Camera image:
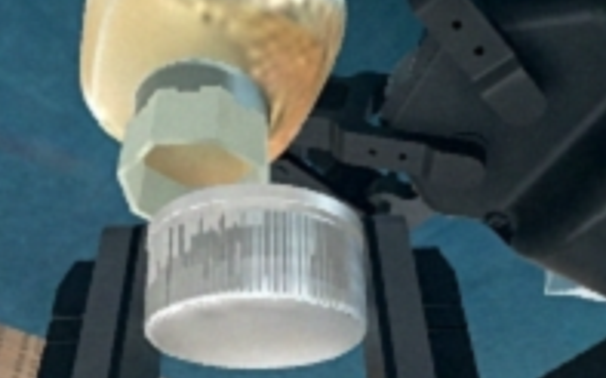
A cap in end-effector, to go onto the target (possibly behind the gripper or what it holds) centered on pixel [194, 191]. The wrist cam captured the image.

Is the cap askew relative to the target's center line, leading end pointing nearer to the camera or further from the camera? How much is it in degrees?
8.5 degrees nearer
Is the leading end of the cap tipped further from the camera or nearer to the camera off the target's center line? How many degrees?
8.5 degrees nearer
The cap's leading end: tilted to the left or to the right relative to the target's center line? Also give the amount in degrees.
1.7 degrees left
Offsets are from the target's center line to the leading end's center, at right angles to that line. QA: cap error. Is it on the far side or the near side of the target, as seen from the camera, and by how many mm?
Near side, 11 mm
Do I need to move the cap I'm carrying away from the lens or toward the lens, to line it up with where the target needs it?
I need to move it away from the lens.
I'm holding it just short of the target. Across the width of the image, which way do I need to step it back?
To the left.
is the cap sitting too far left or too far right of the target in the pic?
too far right
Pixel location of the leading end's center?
(256,240)
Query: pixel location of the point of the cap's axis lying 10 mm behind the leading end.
(256,293)
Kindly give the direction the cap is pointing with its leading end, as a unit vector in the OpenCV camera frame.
[-0.01, -0.89, 0.45]
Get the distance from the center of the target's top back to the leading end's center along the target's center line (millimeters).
19
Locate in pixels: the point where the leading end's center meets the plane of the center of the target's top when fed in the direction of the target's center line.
(258,159)
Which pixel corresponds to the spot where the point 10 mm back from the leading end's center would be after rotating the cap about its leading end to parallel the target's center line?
(255,289)
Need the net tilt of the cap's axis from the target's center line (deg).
8.7
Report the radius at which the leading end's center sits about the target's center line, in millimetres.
16
